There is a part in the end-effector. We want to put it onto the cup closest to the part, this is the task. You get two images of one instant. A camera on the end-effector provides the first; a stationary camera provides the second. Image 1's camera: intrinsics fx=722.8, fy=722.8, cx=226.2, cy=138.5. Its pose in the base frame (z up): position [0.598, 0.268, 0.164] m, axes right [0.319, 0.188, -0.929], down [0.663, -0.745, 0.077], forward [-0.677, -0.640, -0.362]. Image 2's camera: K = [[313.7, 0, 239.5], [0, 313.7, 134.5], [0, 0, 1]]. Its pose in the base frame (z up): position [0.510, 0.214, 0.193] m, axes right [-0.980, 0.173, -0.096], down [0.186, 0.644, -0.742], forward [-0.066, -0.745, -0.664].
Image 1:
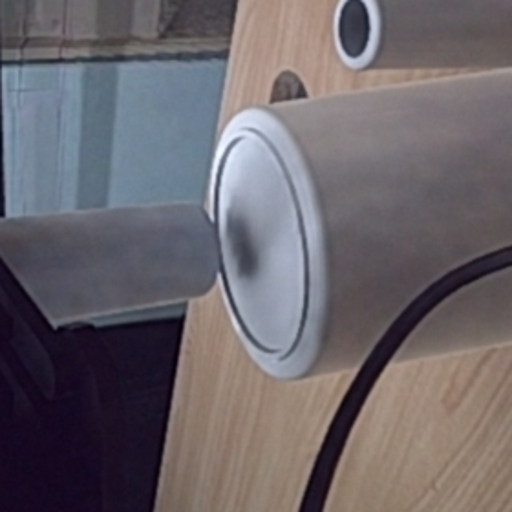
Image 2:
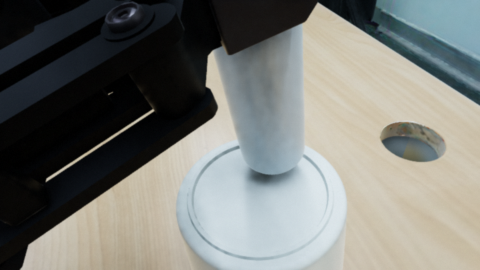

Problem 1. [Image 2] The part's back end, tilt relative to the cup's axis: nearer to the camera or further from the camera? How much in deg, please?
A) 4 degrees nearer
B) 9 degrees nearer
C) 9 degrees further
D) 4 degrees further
B

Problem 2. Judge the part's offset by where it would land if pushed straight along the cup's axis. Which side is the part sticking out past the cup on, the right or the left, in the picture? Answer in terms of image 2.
right

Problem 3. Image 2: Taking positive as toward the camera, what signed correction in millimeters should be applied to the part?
+11.5 mm

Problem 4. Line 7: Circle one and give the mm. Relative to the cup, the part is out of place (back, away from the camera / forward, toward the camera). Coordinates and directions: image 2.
Back, away from the camera, 11.5 mm

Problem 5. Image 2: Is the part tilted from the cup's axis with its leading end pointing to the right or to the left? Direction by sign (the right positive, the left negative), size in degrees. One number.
4

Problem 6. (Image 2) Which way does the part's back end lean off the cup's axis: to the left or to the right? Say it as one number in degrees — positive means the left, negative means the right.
4

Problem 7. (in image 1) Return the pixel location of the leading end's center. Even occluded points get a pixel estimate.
(197, 248)

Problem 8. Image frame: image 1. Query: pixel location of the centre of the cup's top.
(256, 242)

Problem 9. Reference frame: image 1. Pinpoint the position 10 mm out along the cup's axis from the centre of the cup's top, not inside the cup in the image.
(218, 247)

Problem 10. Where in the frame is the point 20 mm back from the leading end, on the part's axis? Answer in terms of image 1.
(124, 258)

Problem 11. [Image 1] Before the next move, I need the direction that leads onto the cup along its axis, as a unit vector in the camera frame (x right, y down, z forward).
[0.93, -0.08, 0.36]

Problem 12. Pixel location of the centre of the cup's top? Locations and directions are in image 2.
(259, 191)

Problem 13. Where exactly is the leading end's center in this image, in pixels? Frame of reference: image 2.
(272, 149)

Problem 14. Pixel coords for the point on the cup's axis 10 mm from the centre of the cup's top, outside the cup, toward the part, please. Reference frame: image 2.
(257, 174)

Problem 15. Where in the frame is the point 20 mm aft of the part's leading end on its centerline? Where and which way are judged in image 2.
(267, 115)

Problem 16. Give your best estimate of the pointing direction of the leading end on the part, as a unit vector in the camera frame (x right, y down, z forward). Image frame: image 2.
[0.17, 0.62, 0.77]

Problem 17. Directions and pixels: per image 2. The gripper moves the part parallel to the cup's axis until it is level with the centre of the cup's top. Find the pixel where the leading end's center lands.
(273, 167)

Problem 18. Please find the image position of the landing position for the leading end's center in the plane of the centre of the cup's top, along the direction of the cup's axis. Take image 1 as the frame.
(237, 243)

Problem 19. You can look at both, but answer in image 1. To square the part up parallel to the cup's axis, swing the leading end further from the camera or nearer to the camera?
nearer

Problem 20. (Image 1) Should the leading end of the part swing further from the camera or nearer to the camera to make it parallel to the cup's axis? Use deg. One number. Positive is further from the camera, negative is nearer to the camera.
-10
